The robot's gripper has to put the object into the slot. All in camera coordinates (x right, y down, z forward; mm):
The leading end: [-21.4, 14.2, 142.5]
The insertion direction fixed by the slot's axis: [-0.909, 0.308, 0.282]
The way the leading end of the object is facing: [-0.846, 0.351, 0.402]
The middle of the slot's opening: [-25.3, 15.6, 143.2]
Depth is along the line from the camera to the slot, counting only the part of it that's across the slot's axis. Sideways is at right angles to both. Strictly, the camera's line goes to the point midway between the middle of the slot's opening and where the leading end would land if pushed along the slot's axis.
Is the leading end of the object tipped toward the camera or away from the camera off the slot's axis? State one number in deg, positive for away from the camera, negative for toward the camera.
8
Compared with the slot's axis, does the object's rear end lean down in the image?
no
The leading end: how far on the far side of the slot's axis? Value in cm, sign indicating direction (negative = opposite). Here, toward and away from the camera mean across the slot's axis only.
0.0
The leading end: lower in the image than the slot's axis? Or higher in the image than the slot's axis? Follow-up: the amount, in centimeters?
0.0 cm
